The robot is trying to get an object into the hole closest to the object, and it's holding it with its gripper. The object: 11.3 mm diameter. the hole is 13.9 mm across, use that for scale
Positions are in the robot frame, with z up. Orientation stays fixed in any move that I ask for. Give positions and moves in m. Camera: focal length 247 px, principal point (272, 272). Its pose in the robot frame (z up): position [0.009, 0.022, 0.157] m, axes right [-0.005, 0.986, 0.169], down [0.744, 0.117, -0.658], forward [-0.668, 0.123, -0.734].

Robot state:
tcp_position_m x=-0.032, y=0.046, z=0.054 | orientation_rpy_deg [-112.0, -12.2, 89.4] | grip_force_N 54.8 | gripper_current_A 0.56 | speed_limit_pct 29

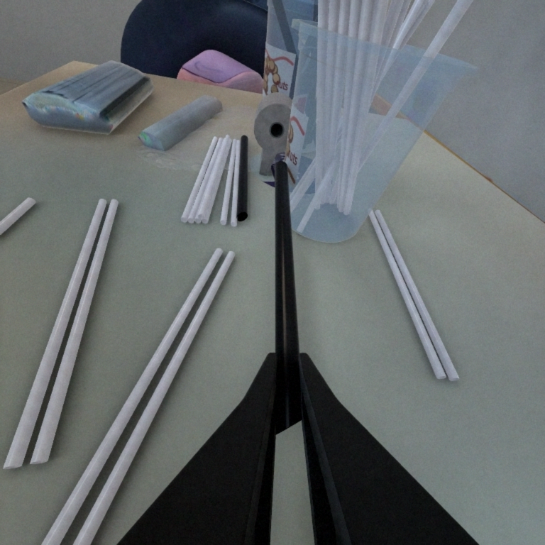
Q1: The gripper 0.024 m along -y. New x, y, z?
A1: x=-0.032, y=0.022, z=0.054
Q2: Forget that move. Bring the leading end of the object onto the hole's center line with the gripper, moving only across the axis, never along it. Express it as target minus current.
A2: x=0.000, y=-0.003, z=-0.001
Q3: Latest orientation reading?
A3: [-112.0, -12.2, 89.4]
